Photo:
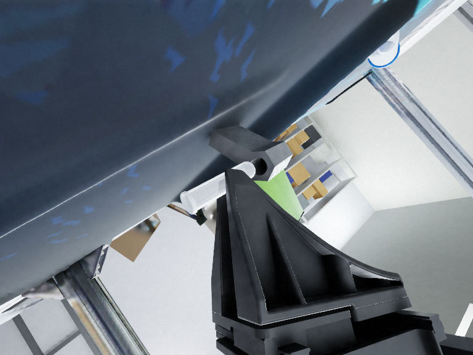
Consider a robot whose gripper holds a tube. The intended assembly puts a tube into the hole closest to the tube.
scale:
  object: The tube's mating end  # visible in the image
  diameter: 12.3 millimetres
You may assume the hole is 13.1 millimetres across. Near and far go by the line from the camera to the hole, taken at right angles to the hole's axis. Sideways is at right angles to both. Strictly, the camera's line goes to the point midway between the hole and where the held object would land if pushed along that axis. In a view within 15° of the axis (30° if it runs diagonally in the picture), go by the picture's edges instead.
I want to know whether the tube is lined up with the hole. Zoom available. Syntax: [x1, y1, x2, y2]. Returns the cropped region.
[180, 120, 280, 220]
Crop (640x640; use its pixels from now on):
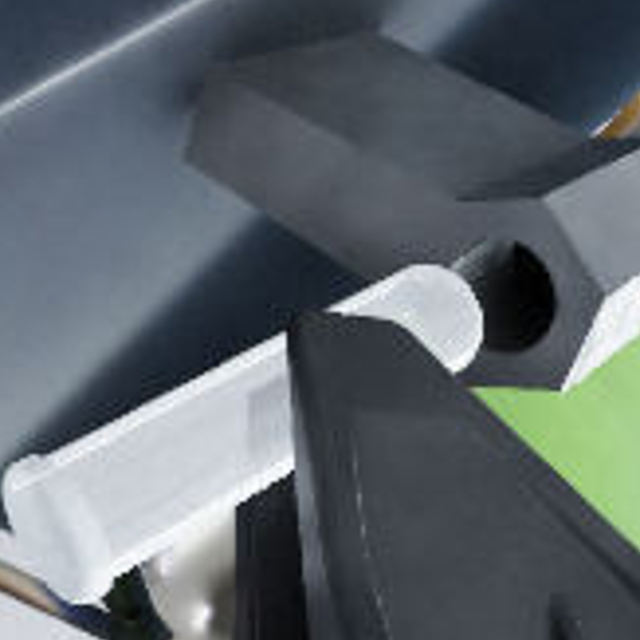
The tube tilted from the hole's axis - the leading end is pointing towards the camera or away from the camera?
towards
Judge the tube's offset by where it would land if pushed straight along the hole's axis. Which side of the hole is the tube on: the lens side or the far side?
the far side
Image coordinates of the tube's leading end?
[461, 302]
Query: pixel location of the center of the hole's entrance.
[500, 296]
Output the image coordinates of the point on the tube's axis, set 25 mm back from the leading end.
[290, 398]
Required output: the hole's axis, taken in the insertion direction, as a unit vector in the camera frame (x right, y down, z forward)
[0.52, -0.30, 0.80]
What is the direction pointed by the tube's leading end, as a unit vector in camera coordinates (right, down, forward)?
[0.72, -0.41, 0.56]
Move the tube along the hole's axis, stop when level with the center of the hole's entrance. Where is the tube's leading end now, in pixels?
[466, 299]
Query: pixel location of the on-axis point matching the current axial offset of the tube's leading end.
[495, 299]
